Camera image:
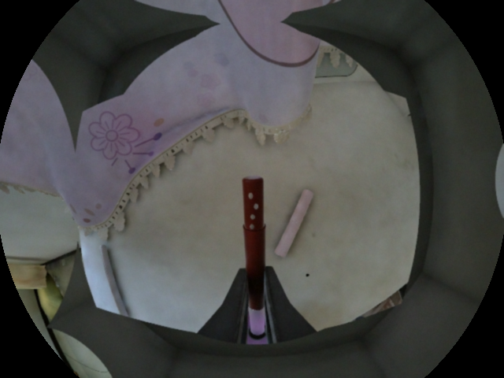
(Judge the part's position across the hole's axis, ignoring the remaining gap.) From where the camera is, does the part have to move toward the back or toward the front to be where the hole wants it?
front
